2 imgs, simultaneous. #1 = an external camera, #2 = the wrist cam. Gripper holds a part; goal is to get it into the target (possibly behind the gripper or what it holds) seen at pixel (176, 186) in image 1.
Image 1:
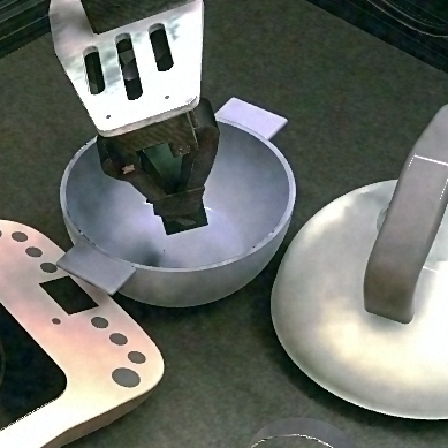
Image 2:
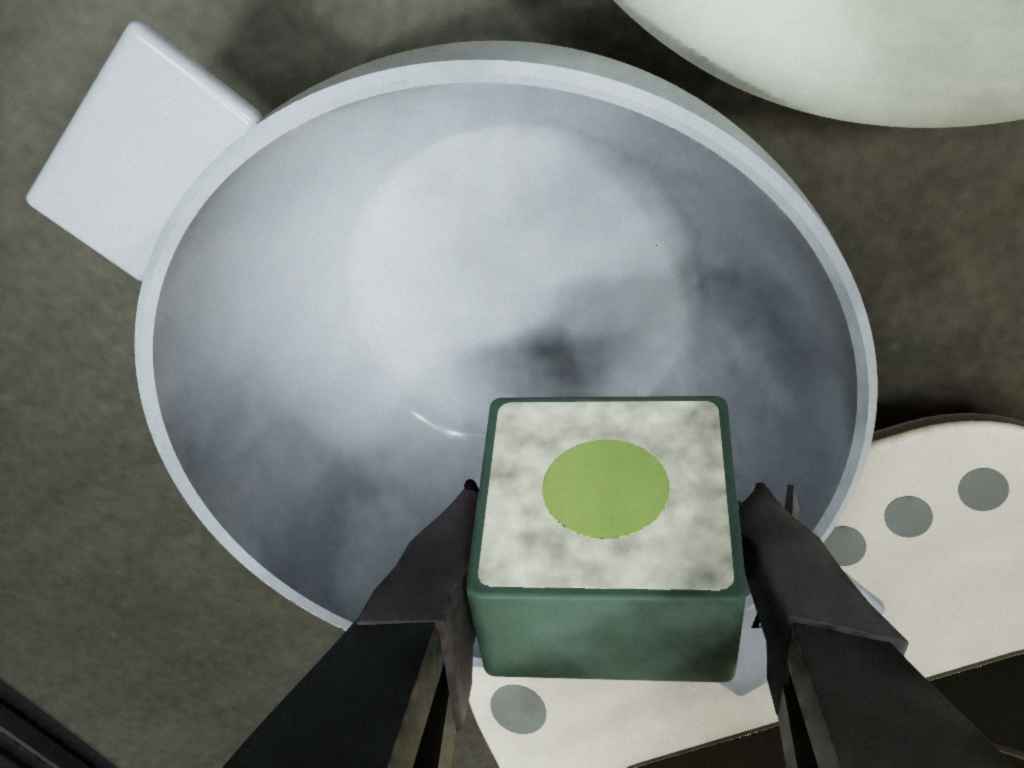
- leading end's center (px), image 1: x=182, y=207
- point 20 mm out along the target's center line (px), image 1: x=176, y=157
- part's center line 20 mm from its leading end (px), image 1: x=174, y=179
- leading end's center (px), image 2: x=608, y=441
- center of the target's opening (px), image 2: x=495, y=431
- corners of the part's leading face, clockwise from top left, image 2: x=490, y=395, x=726, y=393, x=719, y=483, x=504, y=483
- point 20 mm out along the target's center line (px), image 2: x=481, y=512
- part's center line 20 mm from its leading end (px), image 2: x=607, y=543
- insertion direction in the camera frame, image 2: [0.09, -0.56, 0.82]
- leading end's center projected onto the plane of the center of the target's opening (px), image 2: x=608, y=431
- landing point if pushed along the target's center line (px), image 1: x=182, y=211
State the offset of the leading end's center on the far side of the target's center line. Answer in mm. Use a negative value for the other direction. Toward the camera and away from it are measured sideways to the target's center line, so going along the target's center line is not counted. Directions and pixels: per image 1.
-18.5
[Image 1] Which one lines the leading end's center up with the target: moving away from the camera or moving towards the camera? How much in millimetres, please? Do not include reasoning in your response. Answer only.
18.5 mm away
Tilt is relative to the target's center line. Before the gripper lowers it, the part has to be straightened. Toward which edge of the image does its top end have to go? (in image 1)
Right
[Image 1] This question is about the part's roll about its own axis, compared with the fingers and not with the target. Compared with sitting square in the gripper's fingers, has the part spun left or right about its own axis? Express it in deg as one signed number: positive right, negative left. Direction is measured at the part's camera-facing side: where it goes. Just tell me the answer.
0
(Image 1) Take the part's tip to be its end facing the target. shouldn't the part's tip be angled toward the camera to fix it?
yes
